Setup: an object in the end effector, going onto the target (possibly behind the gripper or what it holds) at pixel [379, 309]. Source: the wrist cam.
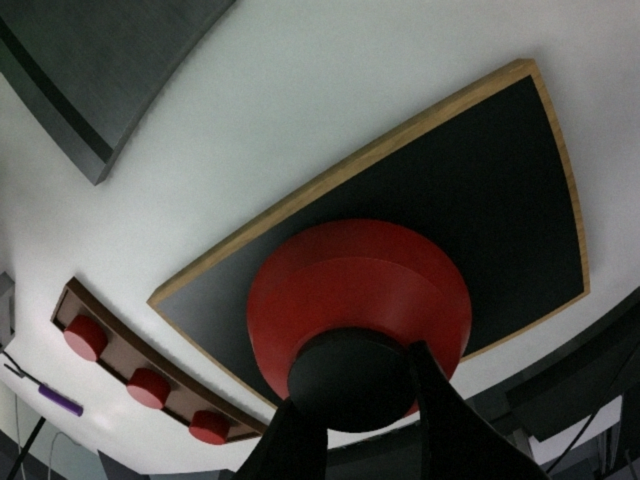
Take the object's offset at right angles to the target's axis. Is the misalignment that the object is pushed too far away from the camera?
No
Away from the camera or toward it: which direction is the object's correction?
Away from the camera.
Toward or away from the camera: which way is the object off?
Toward the camera
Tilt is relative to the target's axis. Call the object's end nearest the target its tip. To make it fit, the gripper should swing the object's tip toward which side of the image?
Left
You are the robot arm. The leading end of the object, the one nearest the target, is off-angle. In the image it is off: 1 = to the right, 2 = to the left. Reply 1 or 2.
1
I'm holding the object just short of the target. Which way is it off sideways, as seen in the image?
Left.
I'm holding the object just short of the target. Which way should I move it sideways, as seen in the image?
Right.
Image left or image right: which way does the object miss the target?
Image left
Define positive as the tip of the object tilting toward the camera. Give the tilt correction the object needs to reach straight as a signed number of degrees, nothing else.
14
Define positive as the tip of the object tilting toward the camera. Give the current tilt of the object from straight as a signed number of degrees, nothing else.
-14
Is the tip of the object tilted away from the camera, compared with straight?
Yes
